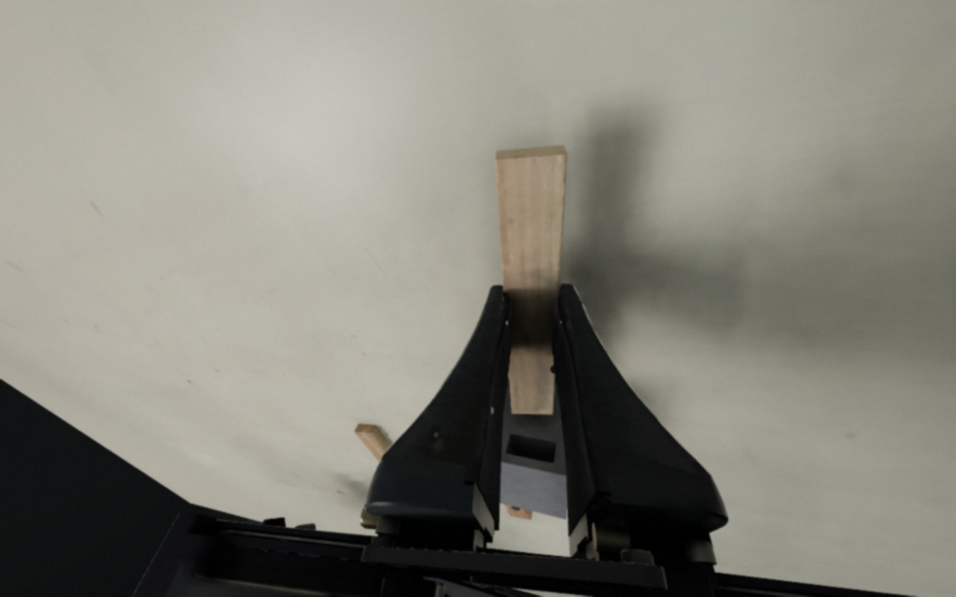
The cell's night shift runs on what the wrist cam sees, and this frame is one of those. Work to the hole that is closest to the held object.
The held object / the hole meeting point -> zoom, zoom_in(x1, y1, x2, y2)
zoom_in(460, 320, 650, 510)
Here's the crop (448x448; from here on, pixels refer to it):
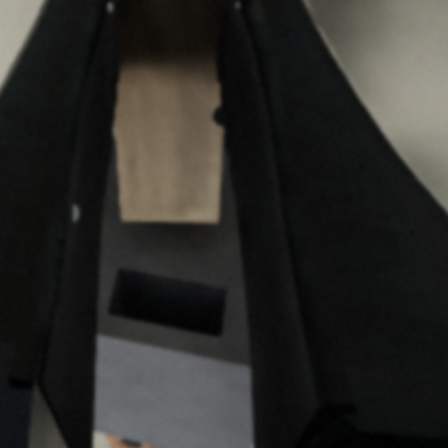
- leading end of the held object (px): (169, 206)
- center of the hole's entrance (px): (167, 301)
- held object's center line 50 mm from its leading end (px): (167, 7)
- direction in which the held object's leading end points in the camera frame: [0.10, 0.79, 0.60]
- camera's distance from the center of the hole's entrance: 16.3 cm
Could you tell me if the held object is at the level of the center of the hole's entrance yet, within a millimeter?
no
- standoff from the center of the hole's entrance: 7 mm
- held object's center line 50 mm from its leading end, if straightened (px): (160, 7)
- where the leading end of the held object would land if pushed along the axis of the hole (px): (170, 228)
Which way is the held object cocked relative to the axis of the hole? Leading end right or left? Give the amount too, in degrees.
left, 1°
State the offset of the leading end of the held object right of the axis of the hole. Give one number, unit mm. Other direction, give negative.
1
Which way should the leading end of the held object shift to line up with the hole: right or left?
left
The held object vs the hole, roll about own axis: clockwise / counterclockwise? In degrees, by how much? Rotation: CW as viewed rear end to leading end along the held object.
counterclockwise, 11°
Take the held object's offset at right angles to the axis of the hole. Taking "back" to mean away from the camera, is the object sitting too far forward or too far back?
too far back
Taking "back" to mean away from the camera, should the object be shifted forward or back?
forward
